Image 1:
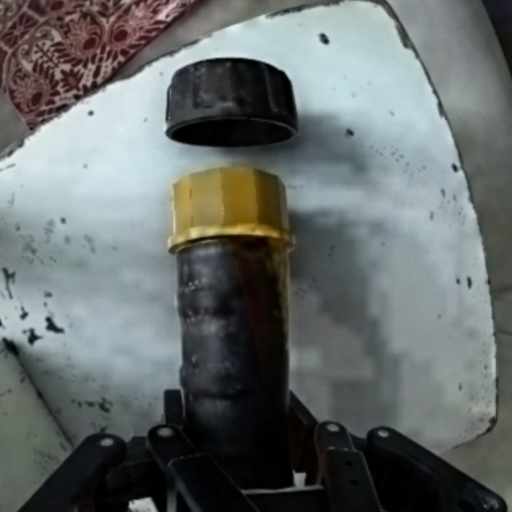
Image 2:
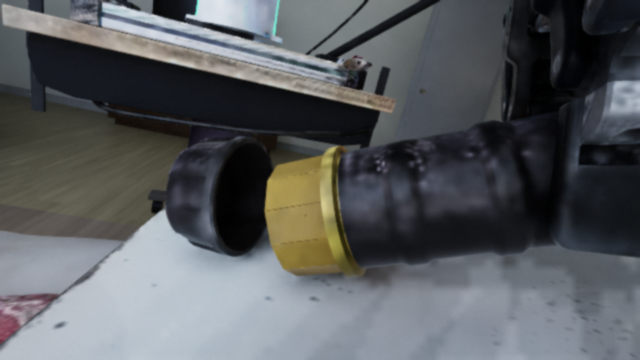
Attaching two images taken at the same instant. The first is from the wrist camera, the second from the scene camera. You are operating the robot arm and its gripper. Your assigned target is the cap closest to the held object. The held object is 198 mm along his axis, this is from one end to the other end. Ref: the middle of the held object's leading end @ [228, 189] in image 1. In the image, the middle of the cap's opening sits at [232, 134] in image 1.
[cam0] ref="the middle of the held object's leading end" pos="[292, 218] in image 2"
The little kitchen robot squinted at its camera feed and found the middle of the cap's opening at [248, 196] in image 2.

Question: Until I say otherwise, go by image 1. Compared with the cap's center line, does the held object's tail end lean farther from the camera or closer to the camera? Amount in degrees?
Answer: closer, 15.3°

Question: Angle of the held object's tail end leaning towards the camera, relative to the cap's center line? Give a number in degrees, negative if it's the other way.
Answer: 15.3

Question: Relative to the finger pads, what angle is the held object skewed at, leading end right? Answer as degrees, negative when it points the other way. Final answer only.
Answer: -2.2

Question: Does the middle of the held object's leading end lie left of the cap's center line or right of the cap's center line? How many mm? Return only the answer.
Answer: left, 3 mm

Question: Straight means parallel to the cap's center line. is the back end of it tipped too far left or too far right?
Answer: right

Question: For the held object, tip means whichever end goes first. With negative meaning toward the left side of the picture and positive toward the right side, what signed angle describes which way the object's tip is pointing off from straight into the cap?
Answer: -2.3°

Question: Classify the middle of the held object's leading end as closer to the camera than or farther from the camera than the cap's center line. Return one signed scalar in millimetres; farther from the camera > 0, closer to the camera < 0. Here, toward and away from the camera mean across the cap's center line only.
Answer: 6
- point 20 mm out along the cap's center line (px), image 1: [234, 182]
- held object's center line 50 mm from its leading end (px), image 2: [417, 199]
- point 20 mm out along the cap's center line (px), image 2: [290, 202]
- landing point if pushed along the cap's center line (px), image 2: [246, 211]
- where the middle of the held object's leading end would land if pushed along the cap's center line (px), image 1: [226, 137]
